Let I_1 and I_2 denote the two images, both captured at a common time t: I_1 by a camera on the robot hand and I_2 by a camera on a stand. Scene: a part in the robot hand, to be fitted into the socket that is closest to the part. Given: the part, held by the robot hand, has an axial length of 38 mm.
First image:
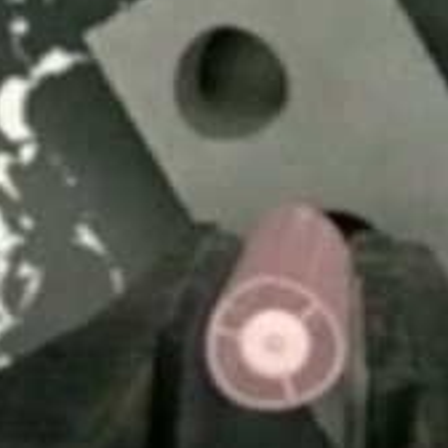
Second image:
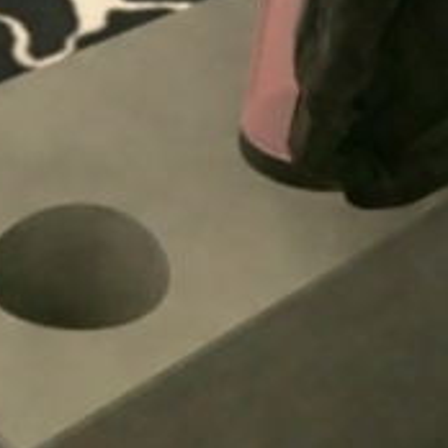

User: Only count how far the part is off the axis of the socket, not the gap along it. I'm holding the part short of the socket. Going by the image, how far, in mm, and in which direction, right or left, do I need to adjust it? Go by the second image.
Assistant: 1.0 mm, right
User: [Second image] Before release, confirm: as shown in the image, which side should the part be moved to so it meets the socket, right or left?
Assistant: Right
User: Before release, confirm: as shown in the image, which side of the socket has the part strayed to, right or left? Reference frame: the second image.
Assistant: Left
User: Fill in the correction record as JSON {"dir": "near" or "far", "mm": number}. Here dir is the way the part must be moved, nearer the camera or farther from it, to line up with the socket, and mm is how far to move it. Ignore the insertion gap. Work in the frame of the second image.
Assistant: {"dir": "far", "mm": 5.6}
